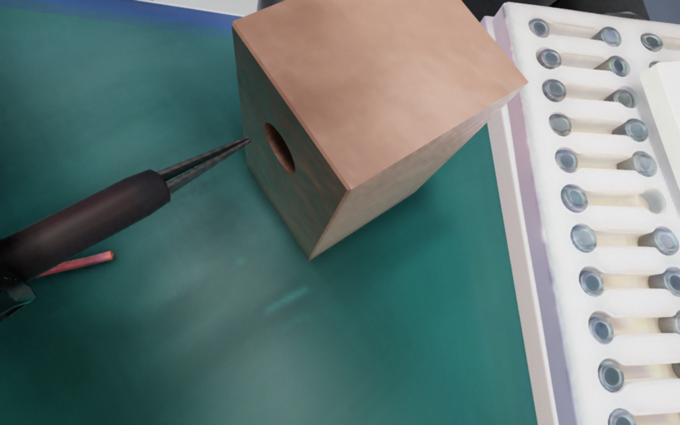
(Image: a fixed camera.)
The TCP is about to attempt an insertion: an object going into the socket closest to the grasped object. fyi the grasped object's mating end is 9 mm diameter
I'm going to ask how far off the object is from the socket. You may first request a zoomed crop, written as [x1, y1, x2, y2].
[90, 0, 360, 270]
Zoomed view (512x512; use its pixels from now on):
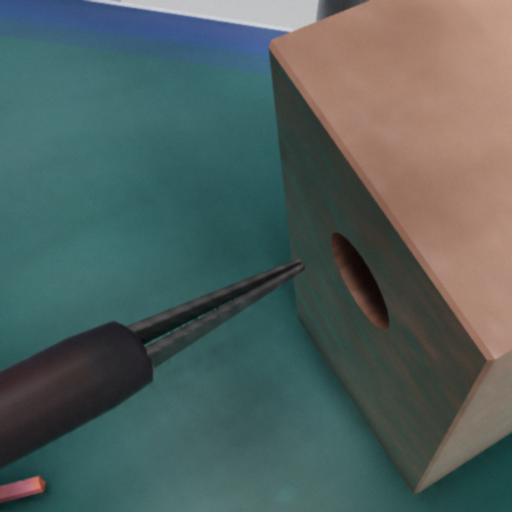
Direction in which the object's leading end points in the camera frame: [0.73, -0.51, 0.45]
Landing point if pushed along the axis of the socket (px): (341, 243)
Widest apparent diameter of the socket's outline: 110 px
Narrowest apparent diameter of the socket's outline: 28 px
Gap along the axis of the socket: 6 mm
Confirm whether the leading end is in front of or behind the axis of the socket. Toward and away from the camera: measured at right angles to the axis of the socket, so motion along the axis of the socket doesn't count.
In front
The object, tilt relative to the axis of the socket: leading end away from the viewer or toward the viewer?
Away
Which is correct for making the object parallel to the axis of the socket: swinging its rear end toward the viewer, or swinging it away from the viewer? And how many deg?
9° away
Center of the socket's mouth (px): (359, 282)
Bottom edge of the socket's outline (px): (385, 330)
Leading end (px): (302, 263)
